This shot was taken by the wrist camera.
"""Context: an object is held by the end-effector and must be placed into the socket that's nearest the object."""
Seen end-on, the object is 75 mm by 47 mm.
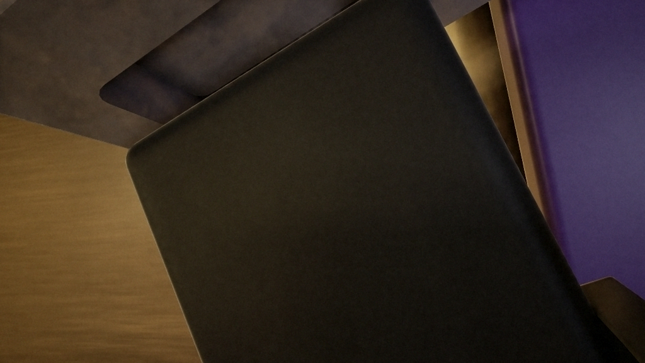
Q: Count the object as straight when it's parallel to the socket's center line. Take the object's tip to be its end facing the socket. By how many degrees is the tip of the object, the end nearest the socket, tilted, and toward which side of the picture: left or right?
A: 2° to the left

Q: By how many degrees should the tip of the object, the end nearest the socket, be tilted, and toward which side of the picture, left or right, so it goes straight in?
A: 2° to the right

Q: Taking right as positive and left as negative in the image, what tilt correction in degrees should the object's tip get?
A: 2°

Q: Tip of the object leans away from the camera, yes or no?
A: No
